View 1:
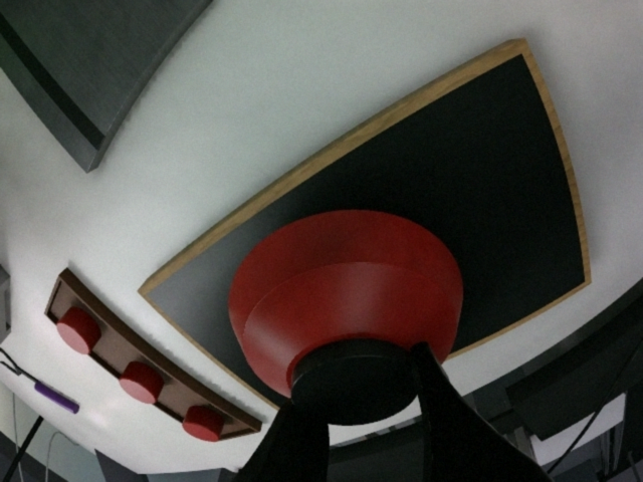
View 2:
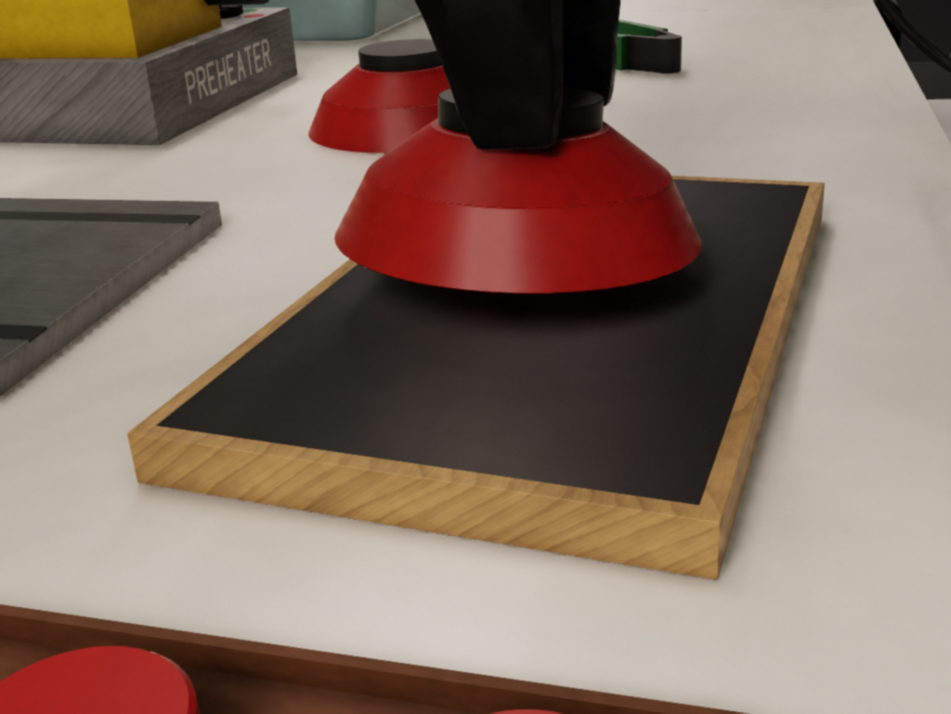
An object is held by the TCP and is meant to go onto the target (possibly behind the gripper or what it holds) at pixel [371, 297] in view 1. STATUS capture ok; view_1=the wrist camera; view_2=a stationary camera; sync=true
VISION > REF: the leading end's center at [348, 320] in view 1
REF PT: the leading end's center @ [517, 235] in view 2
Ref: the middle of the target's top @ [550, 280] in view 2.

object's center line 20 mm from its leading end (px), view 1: [352, 354]
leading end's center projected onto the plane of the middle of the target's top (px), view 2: [519, 289]
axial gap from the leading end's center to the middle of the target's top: 17.2 mm

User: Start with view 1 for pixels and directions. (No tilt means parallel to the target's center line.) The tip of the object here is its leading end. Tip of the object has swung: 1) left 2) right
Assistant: 1

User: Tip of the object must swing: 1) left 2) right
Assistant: 2
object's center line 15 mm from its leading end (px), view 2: [518, 184]
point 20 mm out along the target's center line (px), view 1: [373, 326]
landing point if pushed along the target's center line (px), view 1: [348, 295]

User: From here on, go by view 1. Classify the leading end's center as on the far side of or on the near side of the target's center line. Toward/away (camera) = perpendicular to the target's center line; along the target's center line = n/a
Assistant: near side

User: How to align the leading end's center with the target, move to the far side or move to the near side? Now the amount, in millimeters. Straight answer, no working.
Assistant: 1.5 mm to the far side
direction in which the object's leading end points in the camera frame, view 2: [-0.01, 0.93, 0.37]
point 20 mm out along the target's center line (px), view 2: [548, 217]
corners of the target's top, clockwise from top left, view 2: [123, 433], [468, 165], [826, 182], [722, 523]
